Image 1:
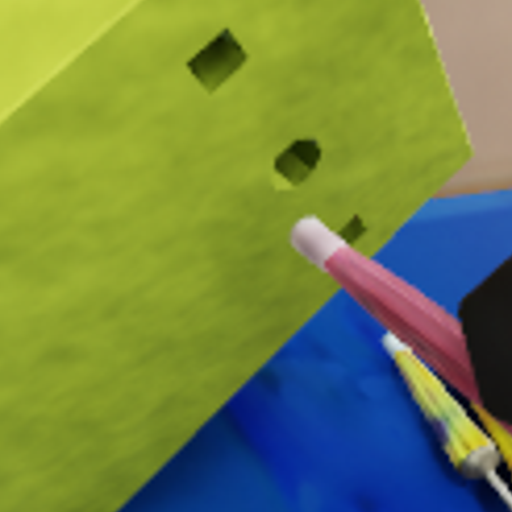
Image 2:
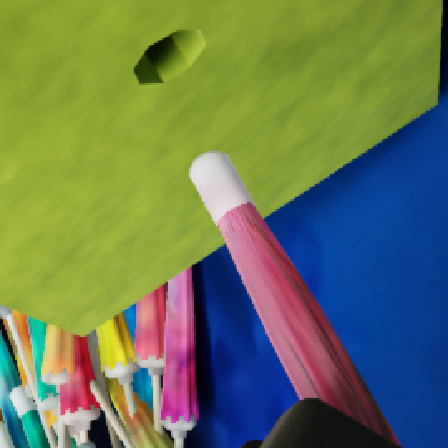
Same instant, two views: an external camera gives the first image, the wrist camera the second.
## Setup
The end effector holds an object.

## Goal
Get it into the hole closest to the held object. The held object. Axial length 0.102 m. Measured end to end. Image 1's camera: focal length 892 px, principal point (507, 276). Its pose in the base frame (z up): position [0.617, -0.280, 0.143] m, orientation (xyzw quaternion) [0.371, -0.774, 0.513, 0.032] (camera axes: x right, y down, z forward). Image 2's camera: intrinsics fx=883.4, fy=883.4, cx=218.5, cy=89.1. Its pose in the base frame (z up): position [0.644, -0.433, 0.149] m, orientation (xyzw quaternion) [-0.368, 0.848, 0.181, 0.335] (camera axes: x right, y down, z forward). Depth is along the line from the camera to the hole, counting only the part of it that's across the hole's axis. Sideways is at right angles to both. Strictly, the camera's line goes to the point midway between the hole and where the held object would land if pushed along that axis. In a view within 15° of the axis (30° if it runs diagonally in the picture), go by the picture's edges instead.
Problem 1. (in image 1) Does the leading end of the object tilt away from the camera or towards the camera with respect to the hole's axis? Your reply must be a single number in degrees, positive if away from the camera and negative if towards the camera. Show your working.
If it were straight, the object would be seen about 59° from end-on
It's seen about 55° from end-on
Its rear end leans 59 - 55 = 4° towards the camera, so its leading end points away from the camera
So: 4
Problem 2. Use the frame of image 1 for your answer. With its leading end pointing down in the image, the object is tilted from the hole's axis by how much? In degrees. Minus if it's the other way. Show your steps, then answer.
Leading end at (299, 228)
20 mm back along its center line: (398, 307)
If it were straight, that would be at (395, 316)
The difference has a component of 8.4 px up in the image
At about 7.5 px/mm, that's 8.4 / 7.5 = 1.1 mm
Its rear end leans asin(1.1 / 20) = 3° that way, so its leading end points down in the image
So: 3
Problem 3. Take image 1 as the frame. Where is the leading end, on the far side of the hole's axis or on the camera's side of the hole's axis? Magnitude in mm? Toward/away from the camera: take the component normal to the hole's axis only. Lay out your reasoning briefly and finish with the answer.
Image 1: leading end at (299, 228), hole at (295, 164)
Image 2: leading end at (204, 158), hole at (170, 57)
Let g be the gap along the axis, d the offset away from image 1's camera, and s the offset downward in image 1
s ≈ 6.7 mm
In image 1 it looks 6.3 mm out along the axis: 0.83 g + 0.56 d - 0.02 s = 6.3
In image 2 it looks -3.2 mm across the axis (right is positive): 1.0 d + 0.07 s = -3.2
Solving: g = 10.2 mm, d = -3.7 mm
So: 3.7 mm to the camera's side
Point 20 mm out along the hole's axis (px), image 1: (386, 243)
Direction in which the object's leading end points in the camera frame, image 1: [-0.75, -0.55, 0.38]
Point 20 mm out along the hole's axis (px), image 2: (260, 193)
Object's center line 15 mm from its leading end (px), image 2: (263, 265)
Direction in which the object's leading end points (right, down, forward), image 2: [-0.44, -0.76, 0.48]
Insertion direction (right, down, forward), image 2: [-0.51, -0.75, 0.44]
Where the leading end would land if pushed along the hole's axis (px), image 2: (164, 94)
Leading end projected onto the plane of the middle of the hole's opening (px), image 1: (253, 187)
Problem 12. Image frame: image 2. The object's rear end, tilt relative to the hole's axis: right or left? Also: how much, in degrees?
4° left
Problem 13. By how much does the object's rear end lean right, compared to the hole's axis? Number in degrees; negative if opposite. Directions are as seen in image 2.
-4
